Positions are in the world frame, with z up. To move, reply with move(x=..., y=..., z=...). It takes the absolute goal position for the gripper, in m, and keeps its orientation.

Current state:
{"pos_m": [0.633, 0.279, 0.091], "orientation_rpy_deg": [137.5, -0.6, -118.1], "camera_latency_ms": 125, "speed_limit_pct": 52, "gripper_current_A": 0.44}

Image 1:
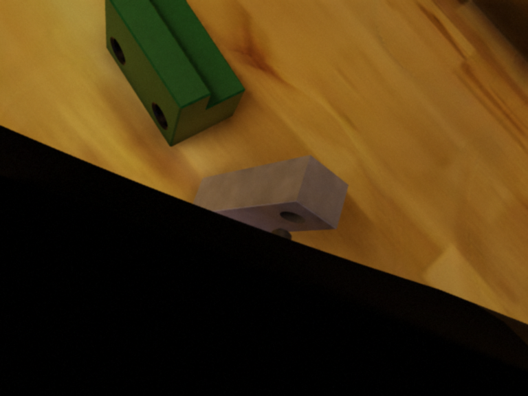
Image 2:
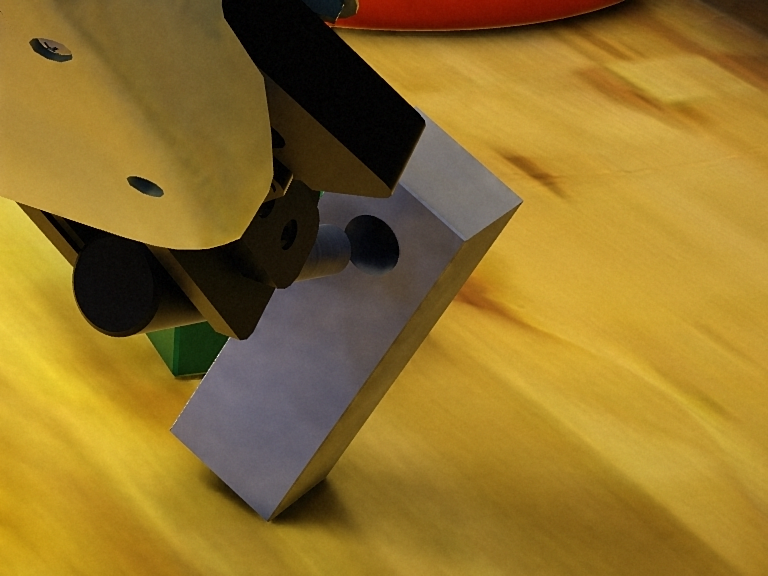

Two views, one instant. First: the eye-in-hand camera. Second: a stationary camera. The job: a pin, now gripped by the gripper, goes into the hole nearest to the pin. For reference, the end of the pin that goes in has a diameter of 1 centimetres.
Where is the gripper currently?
[0.633, 0.279, 0.091]
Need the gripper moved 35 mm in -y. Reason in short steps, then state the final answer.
Now at [0.633, 0.279, 0.091]
Move by [0.000, -0.035, 0.000]
x: 0.633 + 0.000 = 0.633
y: 0.279 - 0.035 = 0.244
z: 0.091 + 0.000 = 0.091
So: move(x=0.633, y=0.244, z=0.091)
